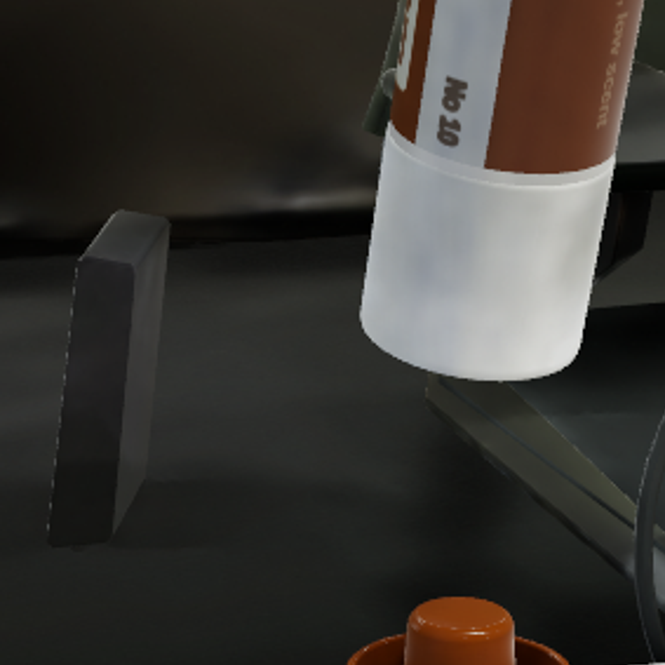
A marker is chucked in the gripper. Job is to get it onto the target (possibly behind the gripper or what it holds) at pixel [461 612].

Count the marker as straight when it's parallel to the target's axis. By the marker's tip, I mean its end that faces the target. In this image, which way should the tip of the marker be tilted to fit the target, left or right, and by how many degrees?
Right, 7 degrees

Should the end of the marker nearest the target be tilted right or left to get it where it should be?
right

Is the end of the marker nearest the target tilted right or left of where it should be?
left

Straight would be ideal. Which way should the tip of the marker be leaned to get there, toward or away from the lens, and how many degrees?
Toward the lens, 9°

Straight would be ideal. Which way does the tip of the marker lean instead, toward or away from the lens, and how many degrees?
Away from the lens, 9°

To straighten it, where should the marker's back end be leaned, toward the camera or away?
It should be leaned away from the camera.
